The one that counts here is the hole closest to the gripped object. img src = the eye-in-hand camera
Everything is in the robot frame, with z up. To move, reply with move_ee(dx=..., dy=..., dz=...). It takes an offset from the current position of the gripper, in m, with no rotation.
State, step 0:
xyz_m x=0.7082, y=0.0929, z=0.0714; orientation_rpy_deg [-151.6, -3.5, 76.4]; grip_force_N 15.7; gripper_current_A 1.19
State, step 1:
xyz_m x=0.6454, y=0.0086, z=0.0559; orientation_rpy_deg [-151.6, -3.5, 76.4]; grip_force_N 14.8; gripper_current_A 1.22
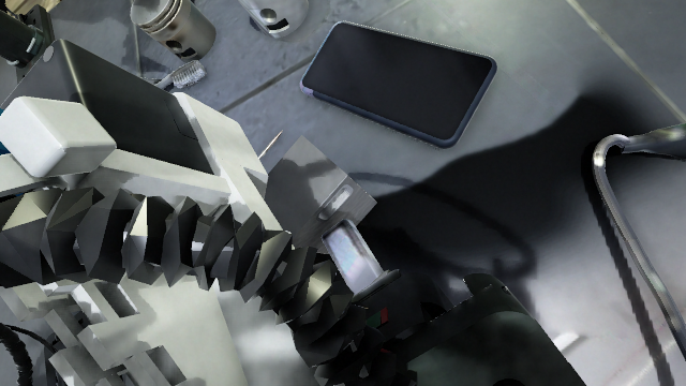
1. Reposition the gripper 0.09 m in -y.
move_ee(dx=0.0000, dy=-0.0900, dz=0.0000)
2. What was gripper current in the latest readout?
1.22 A
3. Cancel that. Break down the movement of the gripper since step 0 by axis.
x=-0.0628, y=-0.0843, z=-0.0155
